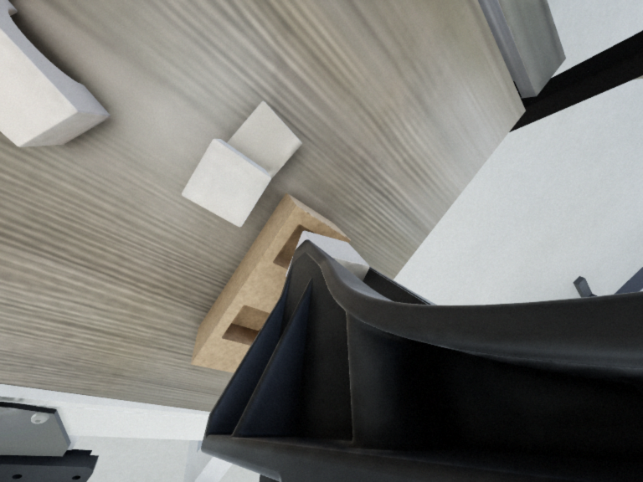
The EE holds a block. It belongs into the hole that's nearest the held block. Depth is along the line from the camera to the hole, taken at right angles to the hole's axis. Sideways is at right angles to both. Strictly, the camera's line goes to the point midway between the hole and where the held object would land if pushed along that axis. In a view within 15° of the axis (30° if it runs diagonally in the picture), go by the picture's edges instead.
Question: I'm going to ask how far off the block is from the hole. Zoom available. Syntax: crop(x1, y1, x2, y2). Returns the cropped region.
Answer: crop(250, 180, 370, 300)
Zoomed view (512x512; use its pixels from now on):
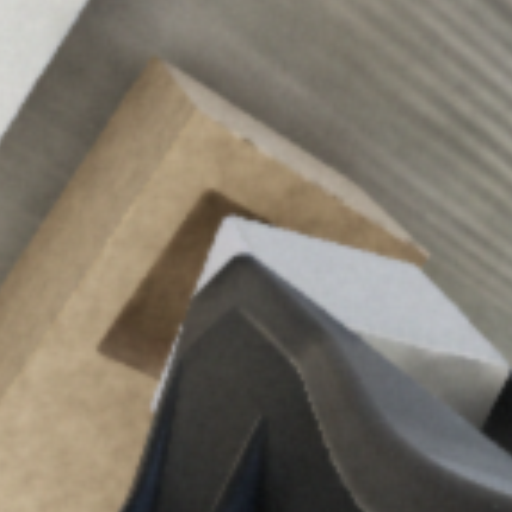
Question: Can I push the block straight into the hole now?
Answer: Not yet. Twist the block 14° clockwise, as seen from its tail end. Shift the block 5 mm left and 3 mm to the far side. Then push it straight in.
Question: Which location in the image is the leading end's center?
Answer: (286,336)
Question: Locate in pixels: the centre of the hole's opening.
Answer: (232,312)
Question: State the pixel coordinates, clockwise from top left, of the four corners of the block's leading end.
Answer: (224,210), (420,265), (338,444), (148,408)
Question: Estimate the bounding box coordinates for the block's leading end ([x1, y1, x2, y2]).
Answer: [148, 210, 420, 444]
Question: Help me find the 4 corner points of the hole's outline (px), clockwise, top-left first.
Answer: (207,184), (362,275), (253,425), (94,350)
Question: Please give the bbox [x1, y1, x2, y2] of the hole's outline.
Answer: [94, 184, 362, 425]
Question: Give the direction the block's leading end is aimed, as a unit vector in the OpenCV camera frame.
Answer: [-0.28, -0.39, 0.87]
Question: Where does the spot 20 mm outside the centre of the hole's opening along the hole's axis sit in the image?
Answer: (267,376)
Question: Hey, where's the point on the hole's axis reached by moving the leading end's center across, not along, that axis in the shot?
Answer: (263,369)
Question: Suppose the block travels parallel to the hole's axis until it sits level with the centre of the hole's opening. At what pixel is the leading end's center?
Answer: (252,282)
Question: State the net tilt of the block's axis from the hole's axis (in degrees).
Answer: 1
